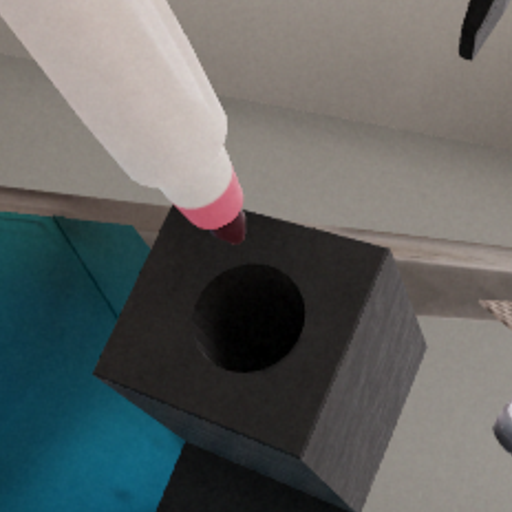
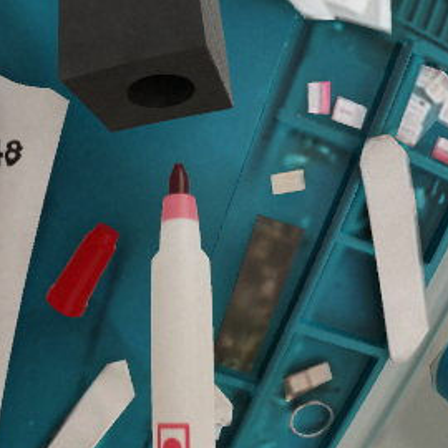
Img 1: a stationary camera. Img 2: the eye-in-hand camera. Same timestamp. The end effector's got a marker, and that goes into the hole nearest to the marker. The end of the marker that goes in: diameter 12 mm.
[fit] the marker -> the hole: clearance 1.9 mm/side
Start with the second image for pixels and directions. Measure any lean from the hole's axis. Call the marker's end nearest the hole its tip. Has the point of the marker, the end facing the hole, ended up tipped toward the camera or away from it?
Away from it

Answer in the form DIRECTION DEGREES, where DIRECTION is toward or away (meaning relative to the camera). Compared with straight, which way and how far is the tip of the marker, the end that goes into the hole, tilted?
away 2

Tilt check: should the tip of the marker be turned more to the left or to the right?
left

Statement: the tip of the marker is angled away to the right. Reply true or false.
true

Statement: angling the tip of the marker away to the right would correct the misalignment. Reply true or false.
false

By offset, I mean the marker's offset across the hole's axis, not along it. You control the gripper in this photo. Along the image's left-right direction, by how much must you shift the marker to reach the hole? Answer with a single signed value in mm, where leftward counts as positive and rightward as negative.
+3 mm

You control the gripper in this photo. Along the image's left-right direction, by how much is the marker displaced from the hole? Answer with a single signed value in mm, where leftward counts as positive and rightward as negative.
-3 mm

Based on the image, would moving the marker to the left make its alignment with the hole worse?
No

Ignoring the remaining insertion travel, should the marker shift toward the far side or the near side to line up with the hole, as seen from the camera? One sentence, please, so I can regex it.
It should shift toward the far side.

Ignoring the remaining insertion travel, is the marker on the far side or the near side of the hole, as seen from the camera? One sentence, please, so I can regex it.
It is on the near side.
